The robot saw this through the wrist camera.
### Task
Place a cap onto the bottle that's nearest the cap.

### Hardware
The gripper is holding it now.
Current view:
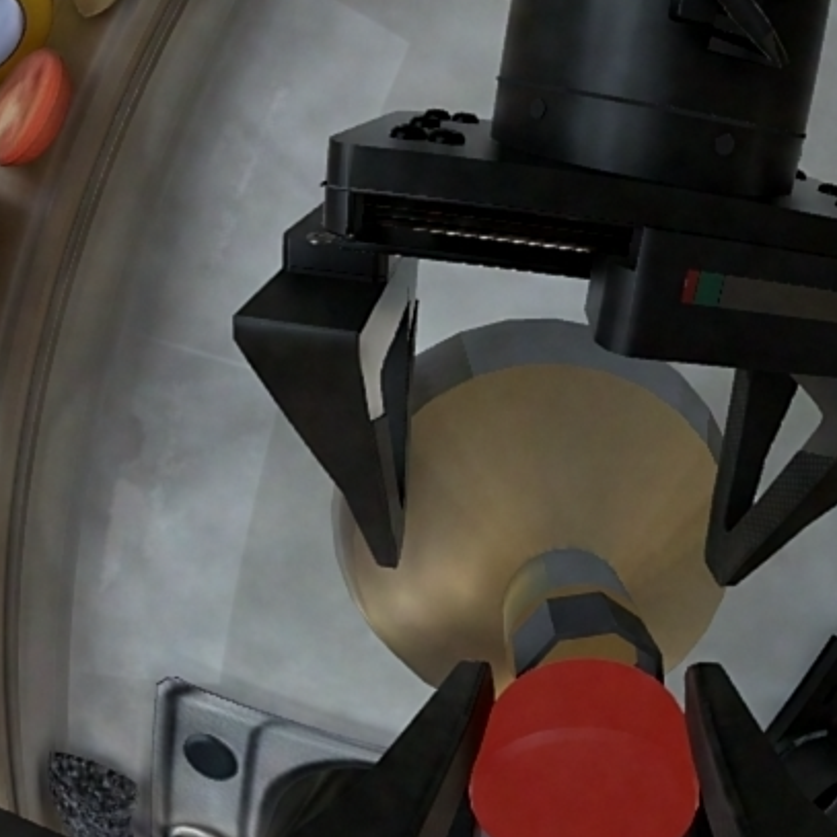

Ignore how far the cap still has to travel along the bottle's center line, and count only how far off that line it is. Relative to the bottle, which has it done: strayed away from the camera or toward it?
away
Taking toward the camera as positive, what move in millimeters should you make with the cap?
4 mm
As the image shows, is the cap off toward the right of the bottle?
No
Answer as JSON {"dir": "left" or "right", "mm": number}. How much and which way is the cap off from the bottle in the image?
{"dir": "left", "mm": 3}
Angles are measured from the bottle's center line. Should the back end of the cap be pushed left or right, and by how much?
Right, 11°
